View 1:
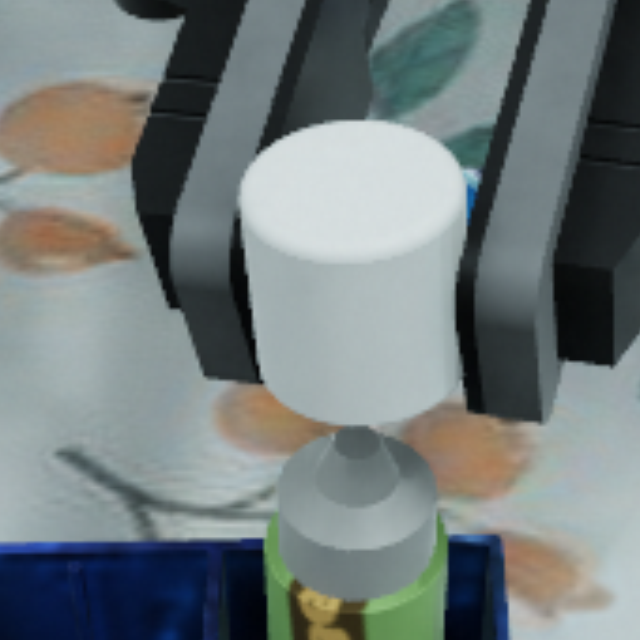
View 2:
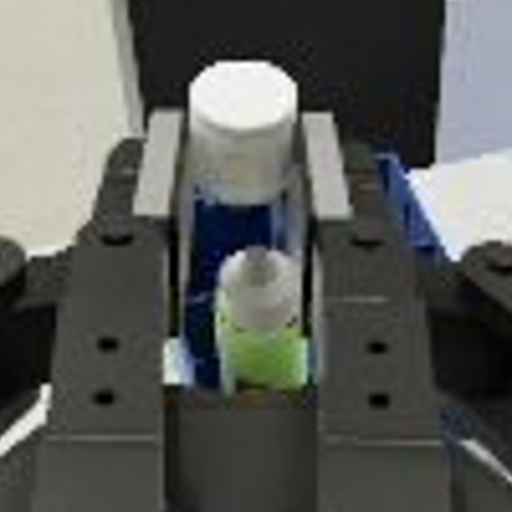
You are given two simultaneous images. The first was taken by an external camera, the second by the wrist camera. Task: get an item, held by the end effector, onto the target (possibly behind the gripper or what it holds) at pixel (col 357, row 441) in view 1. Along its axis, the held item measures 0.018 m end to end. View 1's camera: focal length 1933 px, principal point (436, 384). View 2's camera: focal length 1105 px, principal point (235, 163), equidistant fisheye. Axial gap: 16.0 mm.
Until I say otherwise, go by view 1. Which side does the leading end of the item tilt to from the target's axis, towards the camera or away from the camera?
Towards

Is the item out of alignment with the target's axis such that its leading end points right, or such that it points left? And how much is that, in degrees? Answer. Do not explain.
4° right

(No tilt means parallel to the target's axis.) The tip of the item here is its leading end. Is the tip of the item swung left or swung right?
It's swung right.

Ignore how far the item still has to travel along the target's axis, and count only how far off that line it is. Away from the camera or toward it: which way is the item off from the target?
toward

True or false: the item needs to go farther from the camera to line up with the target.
True
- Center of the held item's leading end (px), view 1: (364, 355)
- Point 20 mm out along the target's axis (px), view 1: (358, 279)
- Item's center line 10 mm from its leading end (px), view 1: (357, 263)
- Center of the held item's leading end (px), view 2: (242, 171)
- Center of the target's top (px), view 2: (257, 253)
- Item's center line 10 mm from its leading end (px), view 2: (243, 128)
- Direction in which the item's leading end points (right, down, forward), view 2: [-0.01, 0.73, 0.69]
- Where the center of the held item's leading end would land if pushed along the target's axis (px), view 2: (246, 234)
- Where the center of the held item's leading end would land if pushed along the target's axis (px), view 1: (363, 484)

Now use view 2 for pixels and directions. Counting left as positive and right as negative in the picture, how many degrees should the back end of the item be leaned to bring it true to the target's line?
4°

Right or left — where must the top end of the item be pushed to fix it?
It must be pushed to the left.
